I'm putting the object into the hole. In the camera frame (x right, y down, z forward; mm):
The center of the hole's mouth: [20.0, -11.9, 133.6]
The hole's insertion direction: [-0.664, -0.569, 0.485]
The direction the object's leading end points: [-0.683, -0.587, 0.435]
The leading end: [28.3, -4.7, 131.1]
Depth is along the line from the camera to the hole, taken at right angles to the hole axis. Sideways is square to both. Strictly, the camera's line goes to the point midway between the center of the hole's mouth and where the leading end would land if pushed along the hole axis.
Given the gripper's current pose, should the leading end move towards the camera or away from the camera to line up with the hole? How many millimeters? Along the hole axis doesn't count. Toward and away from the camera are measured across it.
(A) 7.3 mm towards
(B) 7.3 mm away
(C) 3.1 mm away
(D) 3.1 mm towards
D
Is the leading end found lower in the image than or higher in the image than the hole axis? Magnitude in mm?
0.6 mm lower
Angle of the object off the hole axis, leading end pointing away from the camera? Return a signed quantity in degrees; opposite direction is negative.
-3
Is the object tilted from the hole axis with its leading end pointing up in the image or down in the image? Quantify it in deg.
1 degree up
